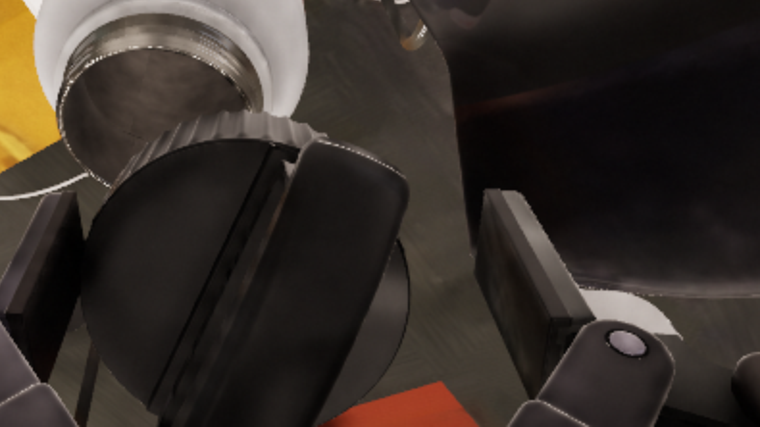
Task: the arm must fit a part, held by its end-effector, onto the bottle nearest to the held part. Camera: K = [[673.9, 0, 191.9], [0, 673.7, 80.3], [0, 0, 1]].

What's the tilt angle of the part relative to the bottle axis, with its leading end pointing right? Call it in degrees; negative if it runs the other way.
3
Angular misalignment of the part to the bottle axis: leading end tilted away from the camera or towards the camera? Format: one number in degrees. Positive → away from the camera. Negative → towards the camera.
21
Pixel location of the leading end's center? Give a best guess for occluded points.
(243, 246)
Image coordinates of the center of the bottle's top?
(156, 130)
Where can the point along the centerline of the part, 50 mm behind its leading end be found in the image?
(236, 381)
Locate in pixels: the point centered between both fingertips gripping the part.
(272, 194)
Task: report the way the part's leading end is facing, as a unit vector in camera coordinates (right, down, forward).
[0.10, -0.21, 0.97]
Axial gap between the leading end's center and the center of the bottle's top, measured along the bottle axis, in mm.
38.1 mm
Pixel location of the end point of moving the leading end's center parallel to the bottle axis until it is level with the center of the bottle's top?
(245, 144)
